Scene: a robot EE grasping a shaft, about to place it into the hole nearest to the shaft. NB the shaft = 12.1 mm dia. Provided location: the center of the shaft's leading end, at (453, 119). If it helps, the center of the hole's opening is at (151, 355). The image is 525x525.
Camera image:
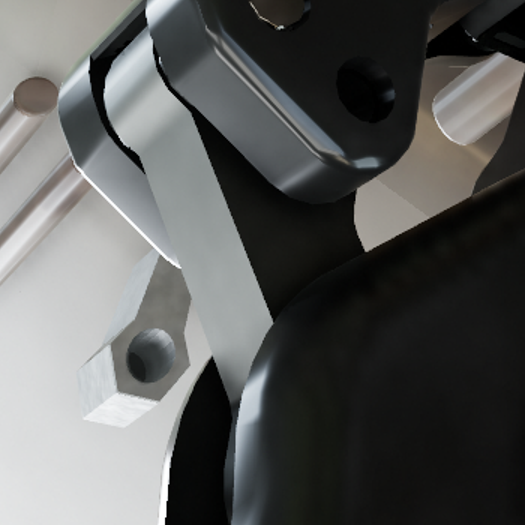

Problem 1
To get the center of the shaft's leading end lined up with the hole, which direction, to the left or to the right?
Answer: Left
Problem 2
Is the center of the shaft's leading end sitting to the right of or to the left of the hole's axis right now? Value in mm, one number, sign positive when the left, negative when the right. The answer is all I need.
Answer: -5
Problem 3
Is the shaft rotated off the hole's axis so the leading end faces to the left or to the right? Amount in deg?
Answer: Left, 5°
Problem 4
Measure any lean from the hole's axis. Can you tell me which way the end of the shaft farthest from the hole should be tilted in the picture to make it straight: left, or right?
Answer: Left
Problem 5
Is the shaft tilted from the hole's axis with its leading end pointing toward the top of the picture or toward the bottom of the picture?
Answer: Down
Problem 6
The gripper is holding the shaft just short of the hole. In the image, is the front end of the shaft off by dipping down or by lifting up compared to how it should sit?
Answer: down
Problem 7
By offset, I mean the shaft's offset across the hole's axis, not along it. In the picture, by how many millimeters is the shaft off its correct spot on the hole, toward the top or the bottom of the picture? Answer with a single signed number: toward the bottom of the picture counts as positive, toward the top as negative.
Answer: -6 mm
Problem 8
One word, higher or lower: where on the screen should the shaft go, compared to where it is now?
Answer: lower
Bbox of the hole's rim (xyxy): [126, 328, 175, 383]
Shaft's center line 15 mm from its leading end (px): (503, 78)
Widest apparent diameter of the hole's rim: 56 px
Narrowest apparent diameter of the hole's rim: 47 px
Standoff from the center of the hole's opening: 126 mm
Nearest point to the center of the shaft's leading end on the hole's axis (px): (430, 137)
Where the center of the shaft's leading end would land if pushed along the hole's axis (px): (176, 335)
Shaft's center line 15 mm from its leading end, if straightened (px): (498, 83)
